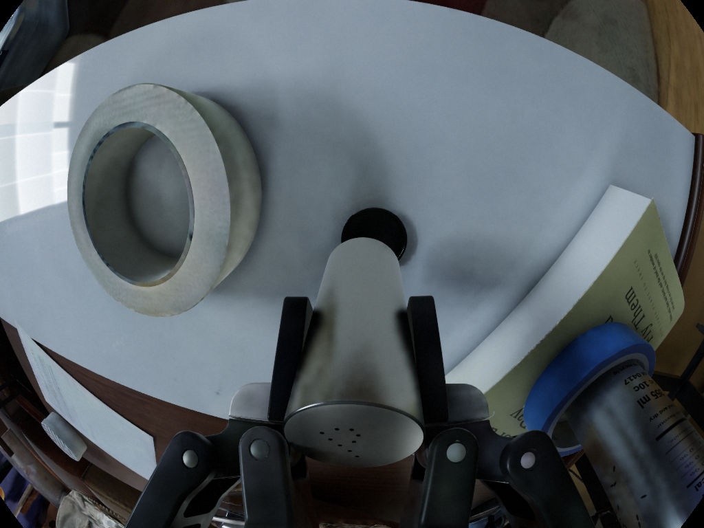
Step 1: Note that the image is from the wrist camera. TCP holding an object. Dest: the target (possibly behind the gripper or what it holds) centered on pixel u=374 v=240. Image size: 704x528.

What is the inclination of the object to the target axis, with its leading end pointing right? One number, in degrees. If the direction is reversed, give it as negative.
1
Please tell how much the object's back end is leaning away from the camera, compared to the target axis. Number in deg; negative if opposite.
7
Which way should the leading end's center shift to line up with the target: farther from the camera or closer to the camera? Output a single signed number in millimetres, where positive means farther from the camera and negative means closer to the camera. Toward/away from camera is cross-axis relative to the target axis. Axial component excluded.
-7.2
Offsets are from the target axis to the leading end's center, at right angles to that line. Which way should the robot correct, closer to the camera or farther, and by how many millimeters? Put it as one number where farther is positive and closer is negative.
-7.2 mm
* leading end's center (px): (363, 271)
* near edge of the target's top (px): (373, 207)
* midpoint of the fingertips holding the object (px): (359, 311)
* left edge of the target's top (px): (340, 241)
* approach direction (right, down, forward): [0.05, -0.35, 0.93]
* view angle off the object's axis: 29°
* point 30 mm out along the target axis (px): (376, 261)
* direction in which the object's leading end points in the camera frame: [0.06, -0.46, 0.89]
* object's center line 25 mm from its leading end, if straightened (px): (362, 298)
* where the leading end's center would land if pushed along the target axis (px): (363, 254)
